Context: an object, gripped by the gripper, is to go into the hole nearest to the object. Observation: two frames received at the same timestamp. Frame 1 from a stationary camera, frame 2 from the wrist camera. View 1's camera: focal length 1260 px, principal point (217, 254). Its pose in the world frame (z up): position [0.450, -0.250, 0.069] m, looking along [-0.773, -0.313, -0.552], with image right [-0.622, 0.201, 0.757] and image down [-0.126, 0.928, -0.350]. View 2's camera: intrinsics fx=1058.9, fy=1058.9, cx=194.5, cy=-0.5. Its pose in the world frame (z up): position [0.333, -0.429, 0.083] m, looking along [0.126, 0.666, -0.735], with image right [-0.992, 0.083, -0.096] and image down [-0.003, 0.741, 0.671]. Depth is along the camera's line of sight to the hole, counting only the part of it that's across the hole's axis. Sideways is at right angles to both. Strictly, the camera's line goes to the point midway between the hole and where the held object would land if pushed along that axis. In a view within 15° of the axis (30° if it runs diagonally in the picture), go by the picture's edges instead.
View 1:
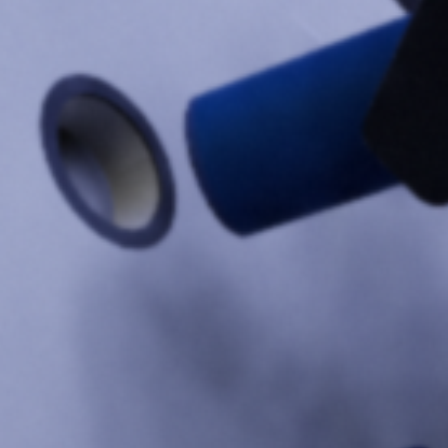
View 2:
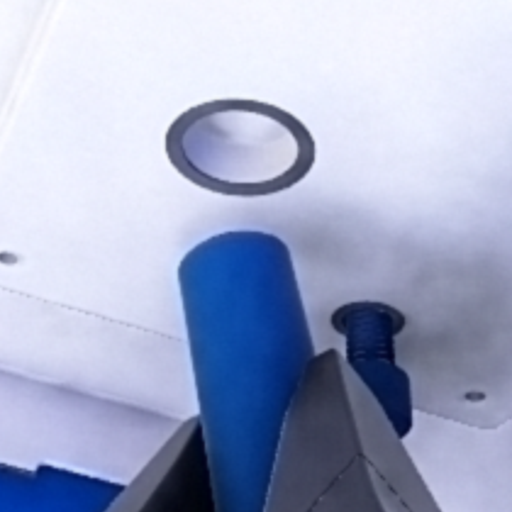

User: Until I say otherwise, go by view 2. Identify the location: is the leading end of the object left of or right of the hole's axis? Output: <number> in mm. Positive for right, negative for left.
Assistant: +0.4

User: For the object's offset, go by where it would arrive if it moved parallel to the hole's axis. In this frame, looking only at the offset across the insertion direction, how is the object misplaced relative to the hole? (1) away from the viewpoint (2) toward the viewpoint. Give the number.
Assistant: 1

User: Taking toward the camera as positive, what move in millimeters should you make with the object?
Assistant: 7.2 mm
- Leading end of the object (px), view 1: (217, 167)
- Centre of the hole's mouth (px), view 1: (111, 160)
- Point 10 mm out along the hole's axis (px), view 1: (175, 126)
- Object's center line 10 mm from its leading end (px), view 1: (302, 137)
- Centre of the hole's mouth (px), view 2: (239, 150)
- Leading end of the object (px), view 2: (233, 263)
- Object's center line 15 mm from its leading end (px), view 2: (253, 359)
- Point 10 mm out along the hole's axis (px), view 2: (235, 205)
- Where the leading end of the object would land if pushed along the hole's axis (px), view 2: (240, 180)
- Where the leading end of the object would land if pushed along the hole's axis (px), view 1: (120, 217)

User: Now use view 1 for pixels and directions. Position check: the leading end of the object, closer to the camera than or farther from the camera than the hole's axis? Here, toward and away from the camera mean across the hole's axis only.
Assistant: Closer

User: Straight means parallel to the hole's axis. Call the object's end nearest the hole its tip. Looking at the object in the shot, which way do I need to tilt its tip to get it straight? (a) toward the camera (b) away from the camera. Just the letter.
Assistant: b
